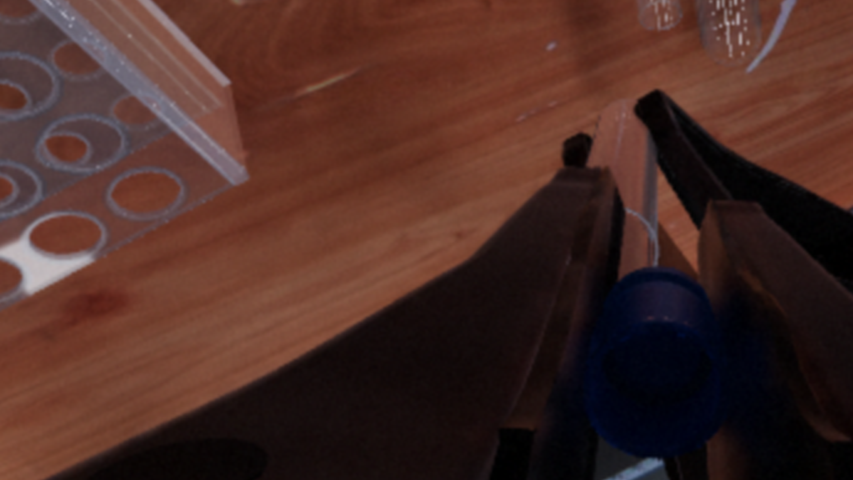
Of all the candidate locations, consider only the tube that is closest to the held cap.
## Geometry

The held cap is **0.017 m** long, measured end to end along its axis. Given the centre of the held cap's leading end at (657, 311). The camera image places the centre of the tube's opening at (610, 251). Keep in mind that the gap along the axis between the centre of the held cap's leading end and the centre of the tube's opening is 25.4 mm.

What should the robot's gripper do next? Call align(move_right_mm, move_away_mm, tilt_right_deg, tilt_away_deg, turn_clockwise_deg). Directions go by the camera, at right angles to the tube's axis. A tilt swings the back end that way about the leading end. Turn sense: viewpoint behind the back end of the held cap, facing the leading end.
align(-5.7, 3.0, 0, -1, 0)
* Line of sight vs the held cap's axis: 24°
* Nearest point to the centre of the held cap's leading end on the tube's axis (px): (598, 335)
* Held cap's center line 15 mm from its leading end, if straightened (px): (657, 380)
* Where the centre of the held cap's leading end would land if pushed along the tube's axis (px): (657, 231)
